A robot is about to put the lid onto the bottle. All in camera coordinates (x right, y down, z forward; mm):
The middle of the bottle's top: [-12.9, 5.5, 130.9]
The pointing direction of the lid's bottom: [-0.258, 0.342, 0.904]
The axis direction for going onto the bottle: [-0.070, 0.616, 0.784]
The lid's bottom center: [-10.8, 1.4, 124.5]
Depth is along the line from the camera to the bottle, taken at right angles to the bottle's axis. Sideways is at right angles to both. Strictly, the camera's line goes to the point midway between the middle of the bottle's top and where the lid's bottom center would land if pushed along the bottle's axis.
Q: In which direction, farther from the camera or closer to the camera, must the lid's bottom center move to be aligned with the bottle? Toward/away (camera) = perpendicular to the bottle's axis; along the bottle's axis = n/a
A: farther
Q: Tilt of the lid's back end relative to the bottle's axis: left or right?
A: right
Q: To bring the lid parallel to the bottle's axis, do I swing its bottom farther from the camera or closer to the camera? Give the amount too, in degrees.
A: 18 degrees closer
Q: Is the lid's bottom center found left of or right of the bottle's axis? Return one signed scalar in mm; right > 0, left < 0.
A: 1.5
